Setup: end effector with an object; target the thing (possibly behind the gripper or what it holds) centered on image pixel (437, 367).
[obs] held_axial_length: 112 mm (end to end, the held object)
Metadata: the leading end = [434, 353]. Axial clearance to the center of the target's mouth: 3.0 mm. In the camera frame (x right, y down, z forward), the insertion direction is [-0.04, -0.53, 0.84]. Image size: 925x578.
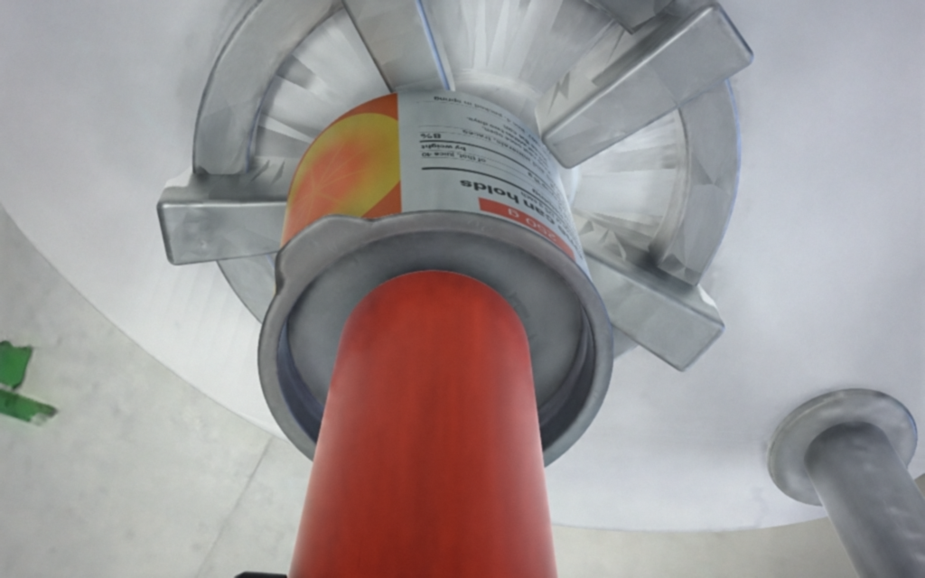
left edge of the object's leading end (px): [340, 354]
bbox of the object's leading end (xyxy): [340, 267, 528, 432]
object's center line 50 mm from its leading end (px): [426, 524]
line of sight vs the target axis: 36.4°
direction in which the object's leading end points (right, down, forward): [0.00, -0.43, 0.90]
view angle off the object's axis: 28.6°
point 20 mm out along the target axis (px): [439, 437]
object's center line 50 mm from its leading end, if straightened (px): [440, 557]
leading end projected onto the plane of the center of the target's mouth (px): [433, 343]

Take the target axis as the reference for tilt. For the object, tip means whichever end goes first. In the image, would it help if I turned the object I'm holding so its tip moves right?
No

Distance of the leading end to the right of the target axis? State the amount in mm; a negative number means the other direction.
-0.5

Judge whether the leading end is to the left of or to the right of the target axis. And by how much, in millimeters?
left, 0.5 mm

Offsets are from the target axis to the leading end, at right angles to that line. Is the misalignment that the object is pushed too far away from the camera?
No

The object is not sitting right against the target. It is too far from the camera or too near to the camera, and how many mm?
Too near to the camera, by 5.4 mm.

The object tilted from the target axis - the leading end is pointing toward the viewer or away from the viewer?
away

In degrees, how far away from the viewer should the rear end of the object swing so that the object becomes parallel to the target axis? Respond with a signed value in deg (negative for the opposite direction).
+7.1
